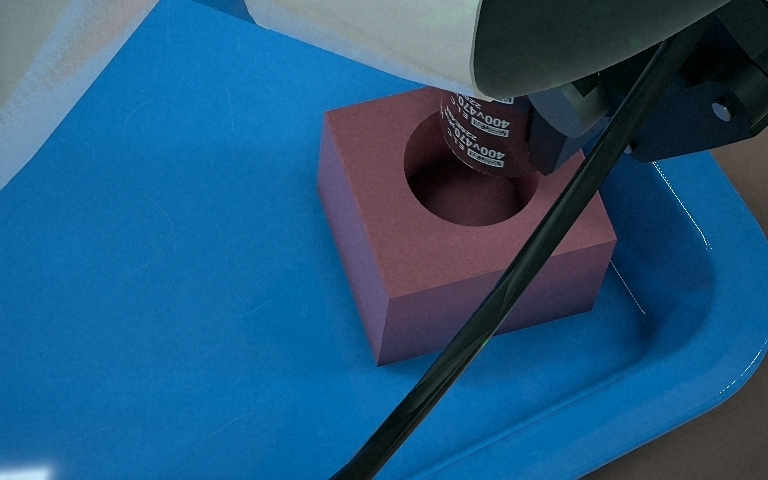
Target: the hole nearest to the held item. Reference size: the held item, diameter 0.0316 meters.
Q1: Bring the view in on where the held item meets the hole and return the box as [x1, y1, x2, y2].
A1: [370, 0, 690, 320]
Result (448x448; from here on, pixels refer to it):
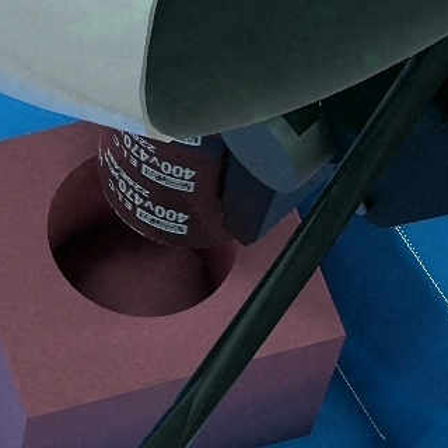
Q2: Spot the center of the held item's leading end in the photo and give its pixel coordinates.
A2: (190, 166)
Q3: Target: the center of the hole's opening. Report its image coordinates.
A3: (143, 230)
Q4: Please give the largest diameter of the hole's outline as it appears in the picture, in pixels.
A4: 193
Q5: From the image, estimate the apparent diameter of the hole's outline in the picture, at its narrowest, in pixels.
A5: 168
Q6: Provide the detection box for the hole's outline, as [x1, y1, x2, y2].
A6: [47, 146, 238, 317]
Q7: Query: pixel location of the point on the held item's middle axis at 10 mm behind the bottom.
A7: (194, 139)
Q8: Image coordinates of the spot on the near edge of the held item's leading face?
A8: (171, 249)
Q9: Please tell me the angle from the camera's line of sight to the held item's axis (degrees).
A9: 26.8
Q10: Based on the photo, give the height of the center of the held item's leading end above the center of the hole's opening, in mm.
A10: 4
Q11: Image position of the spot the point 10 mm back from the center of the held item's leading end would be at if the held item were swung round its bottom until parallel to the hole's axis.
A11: (197, 137)
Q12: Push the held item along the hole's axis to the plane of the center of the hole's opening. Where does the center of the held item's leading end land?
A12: (188, 176)
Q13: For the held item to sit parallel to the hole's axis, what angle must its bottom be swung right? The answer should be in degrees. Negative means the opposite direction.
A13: -2.2
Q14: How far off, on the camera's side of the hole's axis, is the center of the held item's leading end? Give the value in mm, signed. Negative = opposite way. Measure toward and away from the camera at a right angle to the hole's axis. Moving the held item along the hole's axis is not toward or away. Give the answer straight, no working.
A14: -12
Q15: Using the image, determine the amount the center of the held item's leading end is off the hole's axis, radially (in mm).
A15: 13
